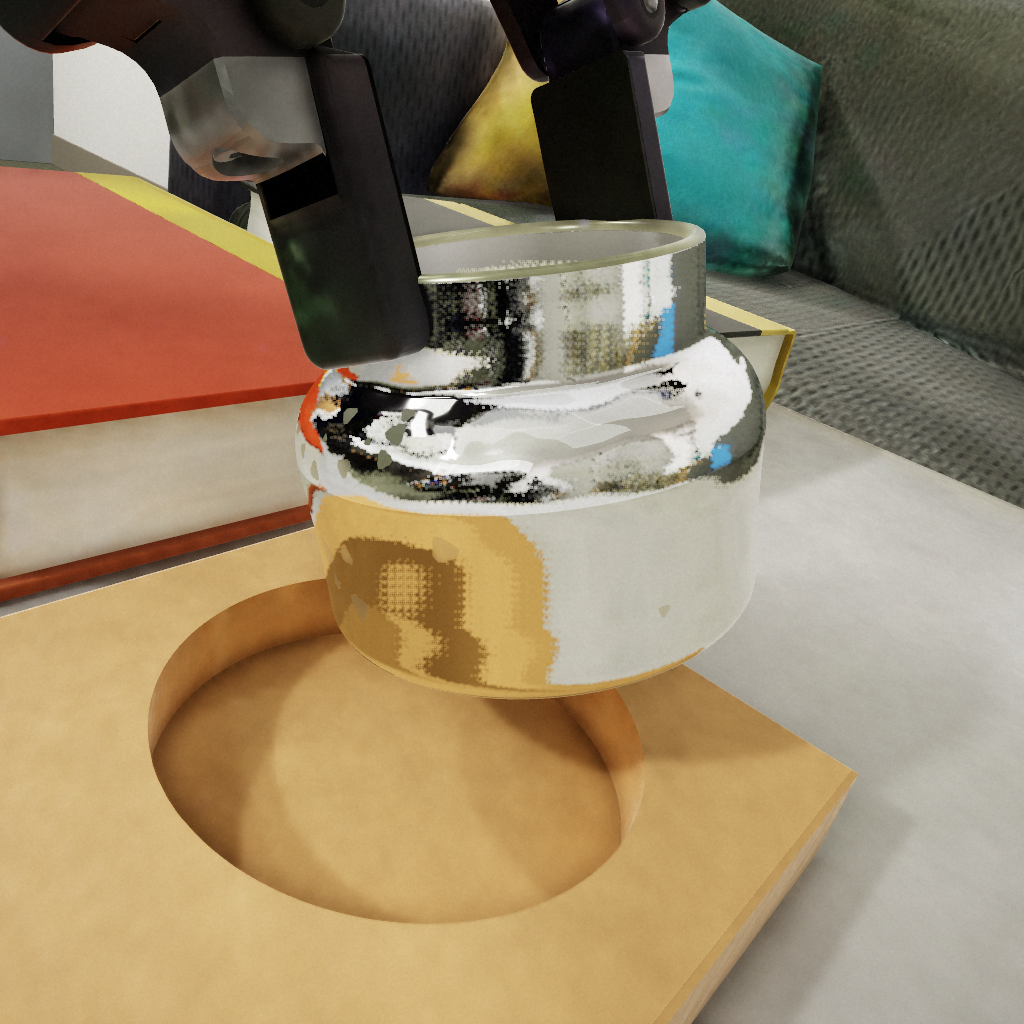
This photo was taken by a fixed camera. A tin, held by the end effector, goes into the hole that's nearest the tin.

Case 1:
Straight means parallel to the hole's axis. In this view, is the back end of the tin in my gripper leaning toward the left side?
Yes
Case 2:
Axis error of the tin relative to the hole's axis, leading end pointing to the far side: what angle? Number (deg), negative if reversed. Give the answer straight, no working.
-1
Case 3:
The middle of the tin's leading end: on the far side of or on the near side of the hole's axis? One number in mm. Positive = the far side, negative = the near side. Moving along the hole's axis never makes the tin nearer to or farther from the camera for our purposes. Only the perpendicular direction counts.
24.0
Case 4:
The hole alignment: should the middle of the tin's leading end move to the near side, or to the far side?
near side
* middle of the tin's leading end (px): x=541, y=583
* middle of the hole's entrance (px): x=409, y=709
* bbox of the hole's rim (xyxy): [148, 576, 643, 922]
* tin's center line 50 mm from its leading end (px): x=519, y=320
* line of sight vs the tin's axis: 61°
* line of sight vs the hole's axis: 50°
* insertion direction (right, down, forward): [-0.21, 0.87, 0.44]
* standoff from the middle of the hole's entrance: 16.8 mm
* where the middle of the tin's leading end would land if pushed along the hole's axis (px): x=522, y=654
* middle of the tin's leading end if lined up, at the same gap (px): x=426, y=631
